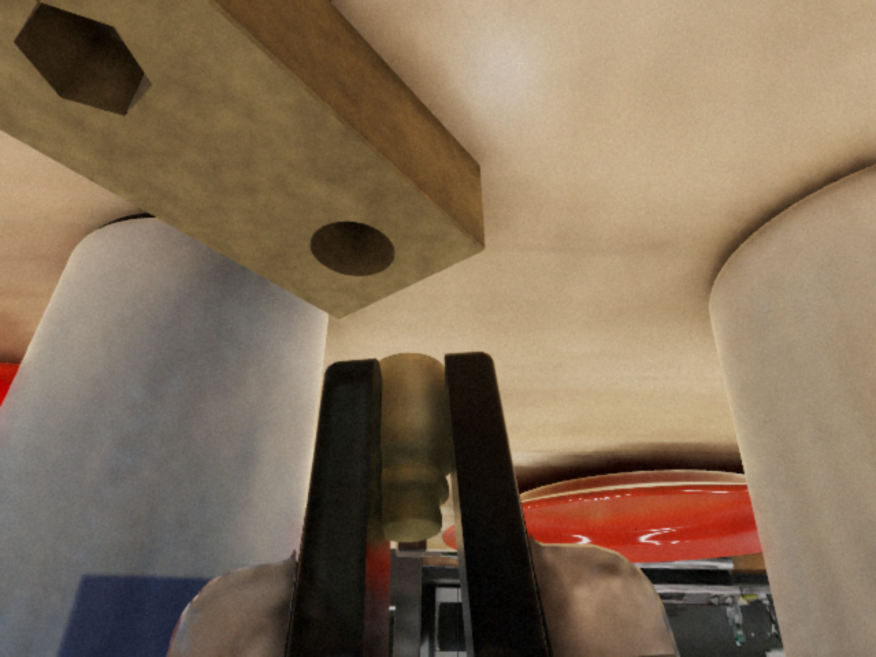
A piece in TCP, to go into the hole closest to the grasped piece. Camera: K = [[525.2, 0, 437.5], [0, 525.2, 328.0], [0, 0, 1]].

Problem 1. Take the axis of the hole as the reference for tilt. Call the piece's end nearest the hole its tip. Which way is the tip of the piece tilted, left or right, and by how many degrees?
Left, 2 degrees
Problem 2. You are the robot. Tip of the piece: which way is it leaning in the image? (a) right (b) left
b
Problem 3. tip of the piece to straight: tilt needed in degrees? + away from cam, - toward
-11°
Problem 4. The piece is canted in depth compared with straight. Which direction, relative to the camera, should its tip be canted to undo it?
Toward the camera
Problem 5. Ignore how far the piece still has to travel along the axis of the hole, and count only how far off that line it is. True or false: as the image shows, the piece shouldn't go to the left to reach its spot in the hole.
False
